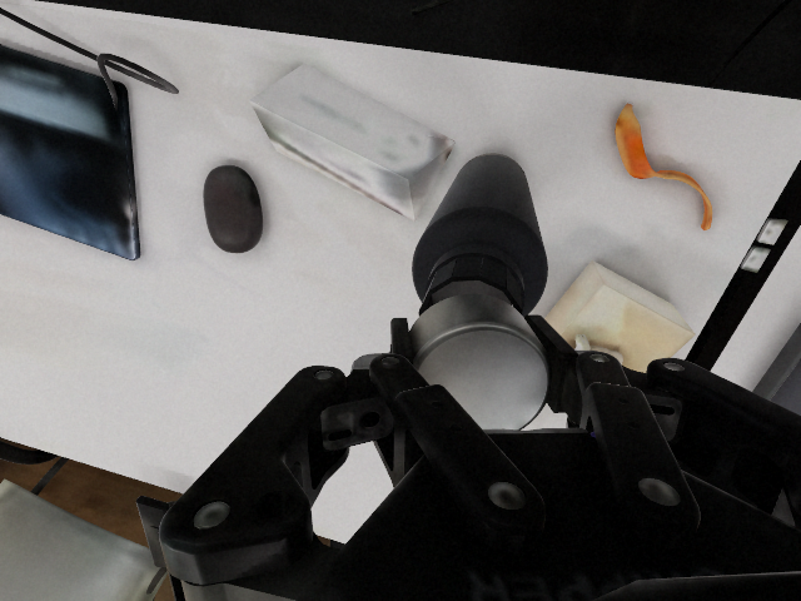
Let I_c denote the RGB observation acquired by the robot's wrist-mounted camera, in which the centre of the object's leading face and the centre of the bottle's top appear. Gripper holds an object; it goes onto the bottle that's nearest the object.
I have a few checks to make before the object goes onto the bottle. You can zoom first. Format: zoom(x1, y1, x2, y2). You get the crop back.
zoom(350, 190, 560, 400)
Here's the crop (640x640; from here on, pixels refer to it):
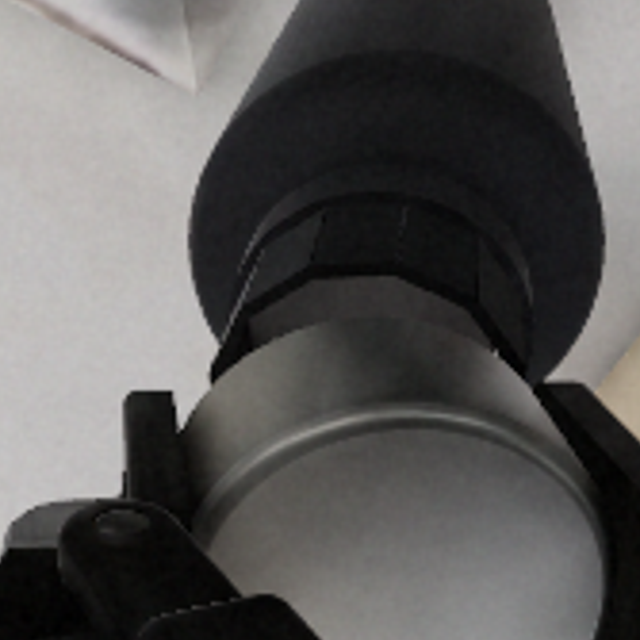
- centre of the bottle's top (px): [364, 406]
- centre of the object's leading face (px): [360, 497]
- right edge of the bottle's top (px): [528, 430]
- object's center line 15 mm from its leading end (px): [381, 563]
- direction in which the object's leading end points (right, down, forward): [-0.01, -0.39, 0.92]
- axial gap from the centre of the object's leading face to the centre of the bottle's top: 17 mm
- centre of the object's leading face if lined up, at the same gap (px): [355, 472]
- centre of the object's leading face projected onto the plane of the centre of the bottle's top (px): [369, 430]

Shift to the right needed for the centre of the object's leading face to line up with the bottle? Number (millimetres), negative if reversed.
-1

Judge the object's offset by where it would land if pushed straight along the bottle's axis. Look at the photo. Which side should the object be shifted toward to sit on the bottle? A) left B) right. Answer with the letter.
A

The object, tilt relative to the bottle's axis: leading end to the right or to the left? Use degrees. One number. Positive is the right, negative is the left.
-13

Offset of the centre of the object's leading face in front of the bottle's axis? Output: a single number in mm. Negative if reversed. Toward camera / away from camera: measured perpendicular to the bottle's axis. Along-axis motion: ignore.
-4

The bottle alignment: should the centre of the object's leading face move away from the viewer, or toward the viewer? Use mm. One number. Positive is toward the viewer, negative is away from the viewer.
4

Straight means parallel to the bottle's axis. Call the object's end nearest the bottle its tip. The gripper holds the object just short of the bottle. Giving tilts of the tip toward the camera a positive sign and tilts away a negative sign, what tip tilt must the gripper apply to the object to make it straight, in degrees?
+5°

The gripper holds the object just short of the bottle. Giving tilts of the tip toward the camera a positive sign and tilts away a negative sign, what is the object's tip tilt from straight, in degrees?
-5°
